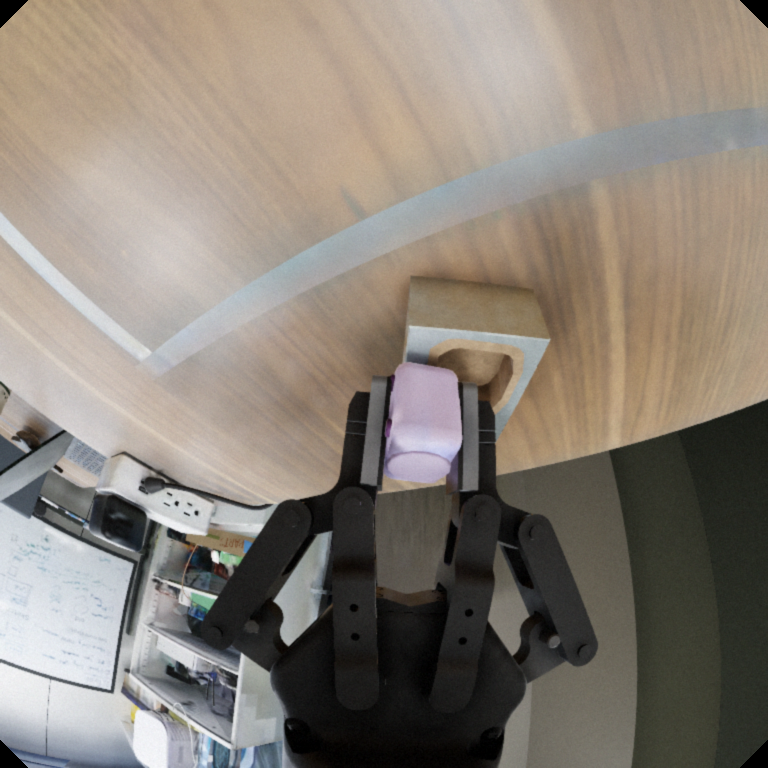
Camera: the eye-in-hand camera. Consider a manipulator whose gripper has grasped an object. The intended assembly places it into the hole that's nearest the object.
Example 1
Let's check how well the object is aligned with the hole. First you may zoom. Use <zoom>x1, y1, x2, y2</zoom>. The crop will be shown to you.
<zoom>290, 230, 580, 520</zoom>
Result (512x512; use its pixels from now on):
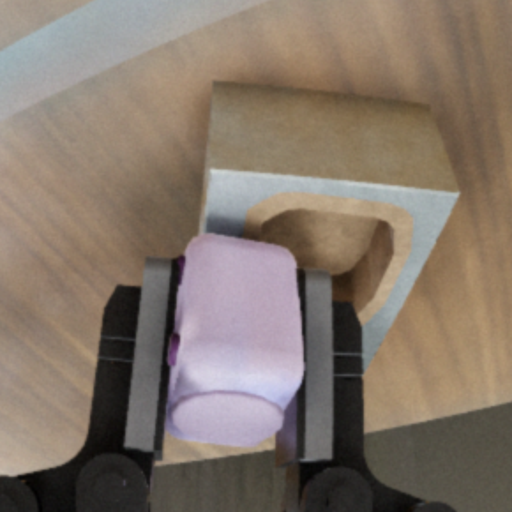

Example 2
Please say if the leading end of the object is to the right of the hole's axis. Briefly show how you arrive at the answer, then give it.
Leading end at [229, 280], hole at [319, 272]
Gap along the axis ≈ 5.1 mm
Pushed straight in, it lands at [230, 261]
Its miss has a component of 89.1 px left
Scale that way ≈ 4.53 px/mm
Offset = 89.1 / 4.53 = 19.7 mm
So: No

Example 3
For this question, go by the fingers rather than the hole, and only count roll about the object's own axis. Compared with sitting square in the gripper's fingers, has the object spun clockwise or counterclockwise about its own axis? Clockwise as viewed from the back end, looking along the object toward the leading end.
Clockwise

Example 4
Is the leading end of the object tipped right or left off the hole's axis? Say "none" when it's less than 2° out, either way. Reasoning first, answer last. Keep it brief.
Leading end at [229, 280]
30 mm back along its center line: [227, 406]
If it were straight, that would be at [226, 407]
The difference has a component of 1.3 px right
At about 5.35 px/mm, that's 1.3 / 5.35 = 0.2 mm
Its back end leans asin(0.2 / 30) = 0° that way
So: none

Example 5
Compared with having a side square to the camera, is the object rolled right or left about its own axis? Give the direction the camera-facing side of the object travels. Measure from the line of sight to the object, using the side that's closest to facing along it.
Right

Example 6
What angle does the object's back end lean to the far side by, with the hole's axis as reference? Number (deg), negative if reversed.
-1

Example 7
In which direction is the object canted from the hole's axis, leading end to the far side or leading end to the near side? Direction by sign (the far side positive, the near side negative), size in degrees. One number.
1

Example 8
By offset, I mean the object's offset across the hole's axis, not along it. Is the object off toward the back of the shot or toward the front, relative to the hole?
Toward the front
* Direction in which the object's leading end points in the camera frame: [0.07, -0.77, 0.63]
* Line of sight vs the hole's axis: 52°
